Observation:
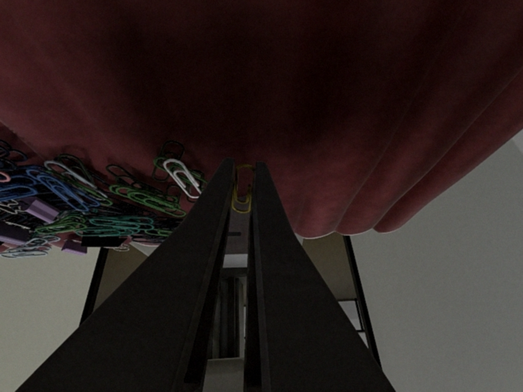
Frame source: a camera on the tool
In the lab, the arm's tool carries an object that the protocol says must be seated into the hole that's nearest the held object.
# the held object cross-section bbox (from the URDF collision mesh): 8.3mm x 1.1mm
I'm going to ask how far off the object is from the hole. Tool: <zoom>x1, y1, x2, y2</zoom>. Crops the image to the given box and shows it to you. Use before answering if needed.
<zoom>190, 170, 290, 270</zoom>
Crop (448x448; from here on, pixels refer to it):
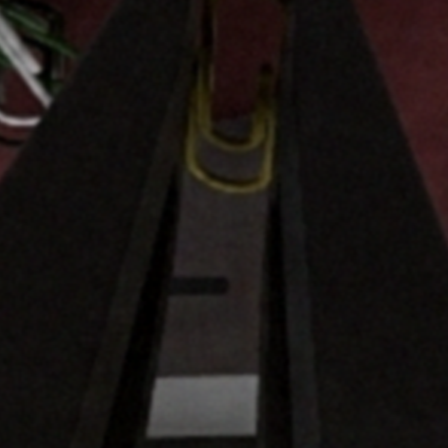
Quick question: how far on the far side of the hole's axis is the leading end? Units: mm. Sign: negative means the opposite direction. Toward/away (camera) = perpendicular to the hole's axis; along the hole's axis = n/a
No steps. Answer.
0
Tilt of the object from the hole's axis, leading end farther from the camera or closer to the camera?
closer
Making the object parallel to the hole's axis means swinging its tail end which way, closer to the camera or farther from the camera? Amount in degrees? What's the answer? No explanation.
closer, 4°
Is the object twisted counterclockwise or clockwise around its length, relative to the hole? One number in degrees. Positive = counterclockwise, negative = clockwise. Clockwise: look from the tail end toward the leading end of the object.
-16
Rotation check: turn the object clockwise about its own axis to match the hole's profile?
no
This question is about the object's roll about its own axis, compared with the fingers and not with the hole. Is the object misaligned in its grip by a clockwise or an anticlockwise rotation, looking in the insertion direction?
Clockwise
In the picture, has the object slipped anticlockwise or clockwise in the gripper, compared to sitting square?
clockwise
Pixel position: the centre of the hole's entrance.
[186, 285]
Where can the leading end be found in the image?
[226, 187]
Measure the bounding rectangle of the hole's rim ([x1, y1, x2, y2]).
[143, 276, 229, 295]
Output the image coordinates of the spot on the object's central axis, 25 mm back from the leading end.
[242, 13]
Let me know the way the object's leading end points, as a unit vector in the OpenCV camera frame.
[-0.12, 0.57, 0.81]
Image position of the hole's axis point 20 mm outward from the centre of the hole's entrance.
[187, 204]
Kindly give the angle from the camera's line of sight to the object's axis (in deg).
32°
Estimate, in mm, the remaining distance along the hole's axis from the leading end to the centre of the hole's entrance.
24 mm
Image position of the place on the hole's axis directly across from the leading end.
[187, 187]
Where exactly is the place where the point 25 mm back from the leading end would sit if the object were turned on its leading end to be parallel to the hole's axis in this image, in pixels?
[236, 32]
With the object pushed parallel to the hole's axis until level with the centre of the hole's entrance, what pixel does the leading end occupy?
[219, 286]
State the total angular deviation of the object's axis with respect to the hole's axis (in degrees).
4°
